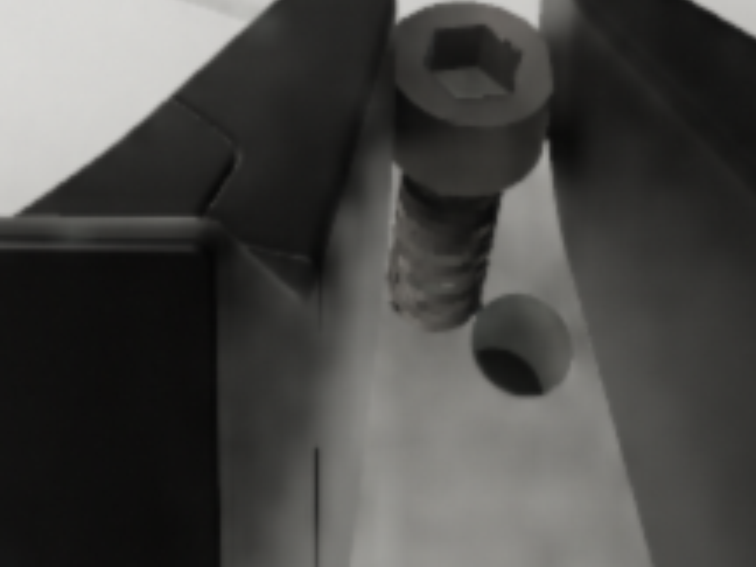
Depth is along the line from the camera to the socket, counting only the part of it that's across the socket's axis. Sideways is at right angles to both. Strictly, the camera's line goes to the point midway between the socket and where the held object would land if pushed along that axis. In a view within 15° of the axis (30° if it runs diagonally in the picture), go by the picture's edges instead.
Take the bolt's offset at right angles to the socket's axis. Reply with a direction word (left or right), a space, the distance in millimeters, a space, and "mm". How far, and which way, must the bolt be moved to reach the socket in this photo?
right 8.8 mm
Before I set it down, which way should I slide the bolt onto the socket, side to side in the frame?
Right
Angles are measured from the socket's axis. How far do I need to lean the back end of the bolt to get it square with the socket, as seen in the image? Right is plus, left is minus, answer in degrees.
6°
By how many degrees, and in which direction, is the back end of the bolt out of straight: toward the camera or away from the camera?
11°, away from the camera
